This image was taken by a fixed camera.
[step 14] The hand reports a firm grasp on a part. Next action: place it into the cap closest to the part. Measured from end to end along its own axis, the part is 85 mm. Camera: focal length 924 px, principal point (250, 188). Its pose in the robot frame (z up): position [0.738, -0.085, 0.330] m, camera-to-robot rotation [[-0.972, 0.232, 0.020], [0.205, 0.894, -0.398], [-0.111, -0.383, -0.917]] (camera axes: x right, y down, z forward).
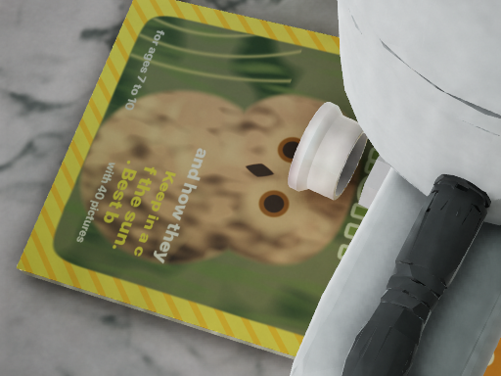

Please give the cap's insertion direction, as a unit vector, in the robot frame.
[0.76, -0.65, 0.03]

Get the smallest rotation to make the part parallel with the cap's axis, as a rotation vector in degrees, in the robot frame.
[0, 0, 0]

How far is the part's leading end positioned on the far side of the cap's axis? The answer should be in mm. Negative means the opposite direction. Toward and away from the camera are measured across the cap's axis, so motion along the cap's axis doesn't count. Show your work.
Leading end at (373, 175), cap at (351, 163)
Gap along the axis ≈ 10.8 mm
Pushed straight in, it lands at (345, 161)
Its miss has a component of 6.5 px to the near side
Scale that way ≈ 0.47 px/mm
Offset = 6.5 / 0.47 = 13.8 mm
Answer: -13.8
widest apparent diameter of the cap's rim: 71 px
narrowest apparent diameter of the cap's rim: 11 px
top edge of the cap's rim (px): (366, 131)
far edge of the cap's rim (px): (356, 166)
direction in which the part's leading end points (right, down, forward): [-0.87, -0.42, 0.25]
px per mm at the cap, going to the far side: 0.5
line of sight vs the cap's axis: 81°
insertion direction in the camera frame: [-0.87, -0.42, 0.25]
